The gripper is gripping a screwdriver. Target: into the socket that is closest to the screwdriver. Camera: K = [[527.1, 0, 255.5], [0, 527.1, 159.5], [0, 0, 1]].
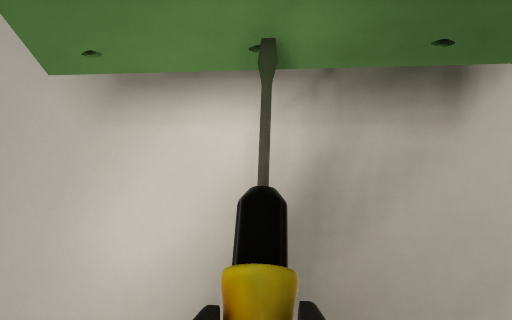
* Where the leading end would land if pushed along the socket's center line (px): (268, 32)
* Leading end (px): (268, 38)

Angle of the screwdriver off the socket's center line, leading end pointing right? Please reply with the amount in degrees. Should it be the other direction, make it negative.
-1.1
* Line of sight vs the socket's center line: 51.3°
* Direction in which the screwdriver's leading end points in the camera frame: [0.04, -0.90, 0.43]

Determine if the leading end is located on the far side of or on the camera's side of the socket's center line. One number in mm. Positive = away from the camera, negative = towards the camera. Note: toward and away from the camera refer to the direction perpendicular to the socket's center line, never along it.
-7
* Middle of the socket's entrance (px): (259, 48)

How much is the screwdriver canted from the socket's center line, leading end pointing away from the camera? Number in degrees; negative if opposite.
-1.2

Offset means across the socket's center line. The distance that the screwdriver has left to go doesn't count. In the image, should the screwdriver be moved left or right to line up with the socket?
Left
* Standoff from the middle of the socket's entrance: 2 mm
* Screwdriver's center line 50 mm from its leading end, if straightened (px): (258, 205)
